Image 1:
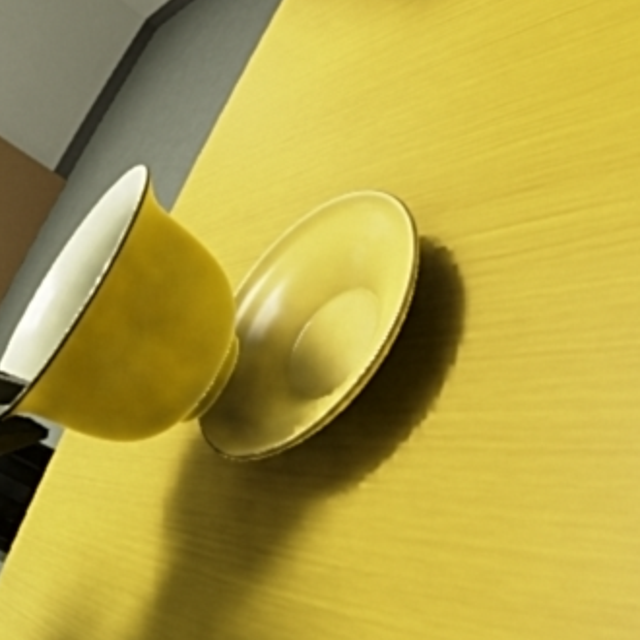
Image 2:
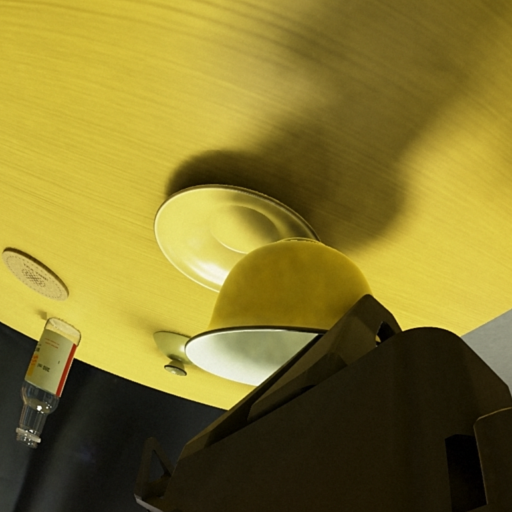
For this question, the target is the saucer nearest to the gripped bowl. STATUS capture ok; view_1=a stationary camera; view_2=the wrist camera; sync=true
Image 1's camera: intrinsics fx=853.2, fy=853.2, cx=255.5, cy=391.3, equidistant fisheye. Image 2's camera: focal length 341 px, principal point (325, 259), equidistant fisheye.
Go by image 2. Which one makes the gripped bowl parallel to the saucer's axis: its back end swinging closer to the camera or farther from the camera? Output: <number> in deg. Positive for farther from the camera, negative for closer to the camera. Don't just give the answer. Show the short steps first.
Leading end at (300, 257)
30 mm back along its center line: (296, 313)
If it were straight, that would be at (290, 310)
The difference has a component of 1.1 px farther from the camera
At about 1.06 px/mm, that's 1.1 / 1.06 = 1.0 mm
Its back end leans asin(1.0 / 30) = 2° that way, so its leading end points closer to the camera
So: -2
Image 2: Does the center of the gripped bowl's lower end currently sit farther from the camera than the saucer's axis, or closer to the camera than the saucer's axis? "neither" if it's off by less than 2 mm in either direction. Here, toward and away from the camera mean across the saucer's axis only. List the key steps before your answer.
Image 2: leading end at (300, 257), saucer at (235, 254)
Image 1: leading end at (208, 378), saucer at (295, 316)
Let g be the gap along the axis, d the offset away from image 2's camera, and s the offset to the right in image 2
s ≈ 32.4 mm
In image 2 it looks -8.3 mm out along the axis: 0.82 g + 0.56 d - 0.06 s = -8.3
In image 1 it looks 32.8 mm across the axis (down is positive): -0.81 d + 0.58 s = 32.8
Solving: g = 4.1 mm, d = -17.3 mm
So: Closer
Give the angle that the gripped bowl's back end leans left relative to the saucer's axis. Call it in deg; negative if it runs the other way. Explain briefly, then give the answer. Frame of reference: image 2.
Leading end at (300, 257)
30 mm back along its center line: (296, 313)
If it were straight, that would be at (290, 310)
The difference has a component of 6.7 px right
At about 2.23 px/mm, that's 6.7 / 2.23 = 3.0 mm
Its back end leans asin(3.0 / 30) = 6° that way, so its leading end points left
So: -6
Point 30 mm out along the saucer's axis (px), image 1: (221, 264)
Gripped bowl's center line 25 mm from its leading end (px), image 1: (144, 340)
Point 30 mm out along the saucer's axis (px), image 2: (221, 303)
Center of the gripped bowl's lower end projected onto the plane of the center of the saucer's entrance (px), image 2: (301, 251)
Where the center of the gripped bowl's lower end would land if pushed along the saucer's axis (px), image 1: (217, 384)
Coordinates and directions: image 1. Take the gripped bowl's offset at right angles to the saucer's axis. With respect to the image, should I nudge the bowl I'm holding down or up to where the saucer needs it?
up
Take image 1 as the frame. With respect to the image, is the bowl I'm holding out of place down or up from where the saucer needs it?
down
